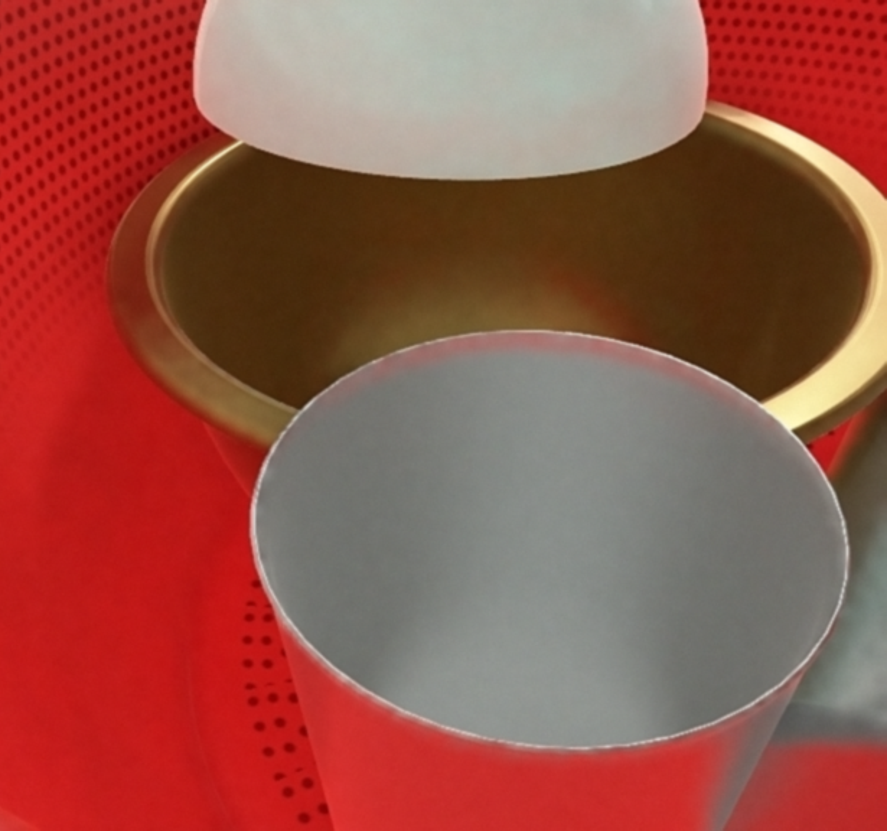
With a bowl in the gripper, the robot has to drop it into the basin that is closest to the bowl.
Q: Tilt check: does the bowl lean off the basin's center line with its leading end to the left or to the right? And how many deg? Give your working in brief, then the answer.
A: Leading end at (444, 91)
20 mm back along its center line: (449, 9)
If it were straight, that would be at (445, 12)
The difference has a component of 3.6 px to the right
At about 4.17 px/mm, that's 3.6 / 4.17 = 0.9 mm
Its top leans asin(0.9 / 20) = 3° that way, so its leading end points to the left
=> Left, 3°

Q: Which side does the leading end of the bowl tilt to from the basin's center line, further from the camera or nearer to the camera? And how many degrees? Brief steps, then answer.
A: If it were straight, the bowl would be seen about 67° from end-on
It's seen about 74° from end-on
Its top leans 74 - 67 = 7° further from the camera, so its leading end points nearer to the camera
=> Nearer, 7°

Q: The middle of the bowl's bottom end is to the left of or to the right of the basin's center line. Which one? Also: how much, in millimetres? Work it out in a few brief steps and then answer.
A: Leading end at (444, 91), basin at (498, 221)
Gap along the axis ≈ 25.5 mm
Pushed straight in, it lands at (443, 184)
Its miss has a component of 55.5 px to the left
Scale that way ≈ 3.9 px/mm
Offset = 55.5 / 3.9 = 14.2 mm
=> Left, 14.2 mm

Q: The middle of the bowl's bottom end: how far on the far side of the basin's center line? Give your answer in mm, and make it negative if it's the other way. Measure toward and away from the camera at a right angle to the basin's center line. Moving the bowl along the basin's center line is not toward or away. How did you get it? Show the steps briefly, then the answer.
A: Leading end at (444, 91), basin at (498, 221)
Gap along the axis ≈ 25.5 mm
Pushed straight in, it lands at (443, 184)
Its miss has a component of 37.1 px further from the camera
Scale that way ≈ 1.86 px/mm
Offset = 37.1 / 1.86 = 19.9 mm
=> +19.9

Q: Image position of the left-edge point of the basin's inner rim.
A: (158, 219)

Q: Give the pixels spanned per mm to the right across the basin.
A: 4.0

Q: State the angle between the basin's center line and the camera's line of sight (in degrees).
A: 61°

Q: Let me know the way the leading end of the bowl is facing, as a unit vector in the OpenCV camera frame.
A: [0.00, 0.84, 0.54]
